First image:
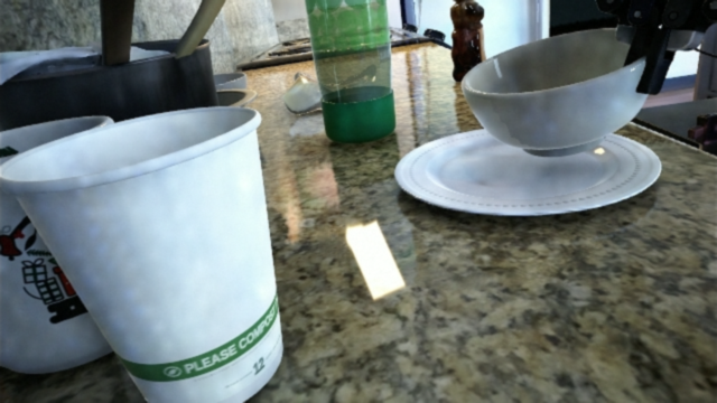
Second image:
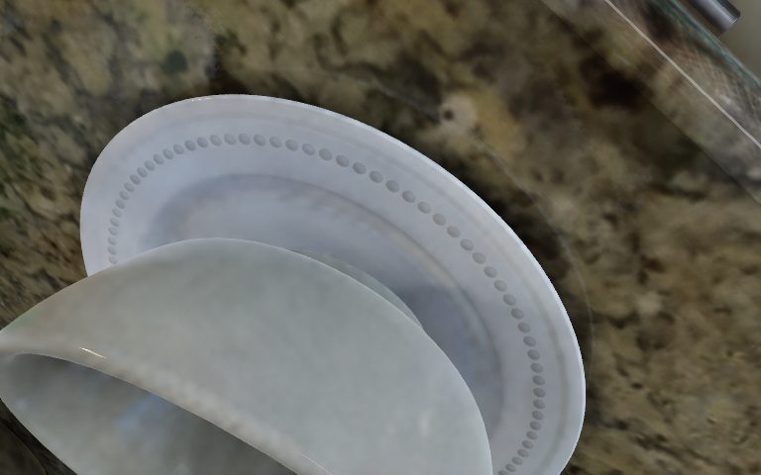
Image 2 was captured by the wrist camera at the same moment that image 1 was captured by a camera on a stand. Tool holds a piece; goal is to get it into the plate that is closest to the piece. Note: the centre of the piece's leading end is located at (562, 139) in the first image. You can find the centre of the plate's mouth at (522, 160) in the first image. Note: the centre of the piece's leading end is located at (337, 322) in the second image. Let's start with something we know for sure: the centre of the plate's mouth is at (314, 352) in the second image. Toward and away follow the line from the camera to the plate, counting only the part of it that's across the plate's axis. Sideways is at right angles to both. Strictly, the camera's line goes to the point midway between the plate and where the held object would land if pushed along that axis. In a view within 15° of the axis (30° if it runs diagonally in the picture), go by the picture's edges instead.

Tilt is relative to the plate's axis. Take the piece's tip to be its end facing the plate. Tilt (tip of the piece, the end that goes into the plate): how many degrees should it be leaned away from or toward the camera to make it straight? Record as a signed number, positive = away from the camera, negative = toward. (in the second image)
10°
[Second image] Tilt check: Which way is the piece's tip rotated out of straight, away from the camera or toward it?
The tip is rotated 10° toward the camera.
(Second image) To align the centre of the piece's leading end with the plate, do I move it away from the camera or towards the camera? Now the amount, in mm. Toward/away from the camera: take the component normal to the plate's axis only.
33 mm away
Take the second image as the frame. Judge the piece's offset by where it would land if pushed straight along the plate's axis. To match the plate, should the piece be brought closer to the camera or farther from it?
Farther
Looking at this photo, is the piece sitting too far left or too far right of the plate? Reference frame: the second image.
It's sitting too far right.
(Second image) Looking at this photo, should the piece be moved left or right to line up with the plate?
It should be moved left.
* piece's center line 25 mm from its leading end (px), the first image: (558, 108)
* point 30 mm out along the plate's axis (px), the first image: (521, 122)
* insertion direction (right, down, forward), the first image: [0.14, 0.91, 0.39]
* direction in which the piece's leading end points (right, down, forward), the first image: [0.30, 0.85, 0.44]
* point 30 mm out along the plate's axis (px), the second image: (271, 417)
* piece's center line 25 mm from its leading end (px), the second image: (296, 390)
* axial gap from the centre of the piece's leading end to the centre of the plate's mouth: 11 mm
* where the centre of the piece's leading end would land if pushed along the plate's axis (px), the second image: (352, 300)
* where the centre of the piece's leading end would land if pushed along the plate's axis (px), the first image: (561, 152)
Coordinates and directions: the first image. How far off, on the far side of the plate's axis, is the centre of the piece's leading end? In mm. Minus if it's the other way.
17
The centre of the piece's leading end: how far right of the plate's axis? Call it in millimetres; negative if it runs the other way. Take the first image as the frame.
28
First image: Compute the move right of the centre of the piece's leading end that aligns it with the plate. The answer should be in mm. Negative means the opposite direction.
-28
